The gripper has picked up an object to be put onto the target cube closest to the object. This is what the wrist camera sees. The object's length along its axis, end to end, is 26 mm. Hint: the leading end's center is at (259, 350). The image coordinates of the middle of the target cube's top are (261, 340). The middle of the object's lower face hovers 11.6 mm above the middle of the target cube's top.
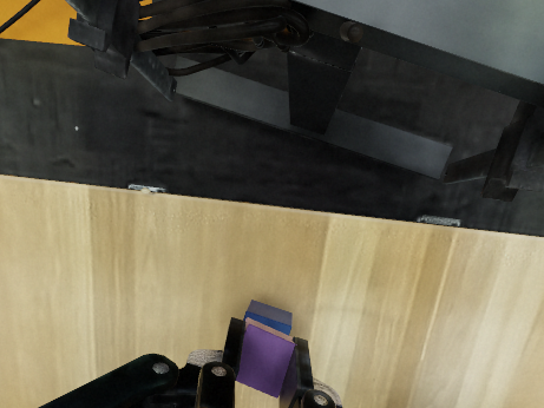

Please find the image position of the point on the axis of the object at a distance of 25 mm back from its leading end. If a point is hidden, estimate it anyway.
(263, 361)
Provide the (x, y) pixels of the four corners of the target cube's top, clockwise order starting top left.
(245, 310), (292, 326), (276, 368), (231, 353)
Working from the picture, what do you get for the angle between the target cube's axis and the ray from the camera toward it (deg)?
21 deg
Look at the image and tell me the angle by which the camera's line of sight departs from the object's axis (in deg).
12 deg
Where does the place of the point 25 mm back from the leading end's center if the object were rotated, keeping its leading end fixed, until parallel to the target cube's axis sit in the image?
(254, 371)
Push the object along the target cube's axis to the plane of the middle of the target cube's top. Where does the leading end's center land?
(261, 341)
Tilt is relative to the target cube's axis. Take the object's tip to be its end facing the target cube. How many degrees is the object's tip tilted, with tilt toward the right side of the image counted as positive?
-7°
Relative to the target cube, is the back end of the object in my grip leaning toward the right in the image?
Yes
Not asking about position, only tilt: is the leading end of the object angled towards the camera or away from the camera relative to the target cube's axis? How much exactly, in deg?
Away, 13 deg
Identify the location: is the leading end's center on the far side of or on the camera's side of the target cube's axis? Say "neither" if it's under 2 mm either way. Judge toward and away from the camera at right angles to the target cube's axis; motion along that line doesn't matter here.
neither
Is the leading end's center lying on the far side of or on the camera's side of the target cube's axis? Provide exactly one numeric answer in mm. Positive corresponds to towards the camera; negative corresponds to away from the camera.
-1
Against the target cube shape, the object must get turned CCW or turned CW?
CCW
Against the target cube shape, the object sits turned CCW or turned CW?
CW
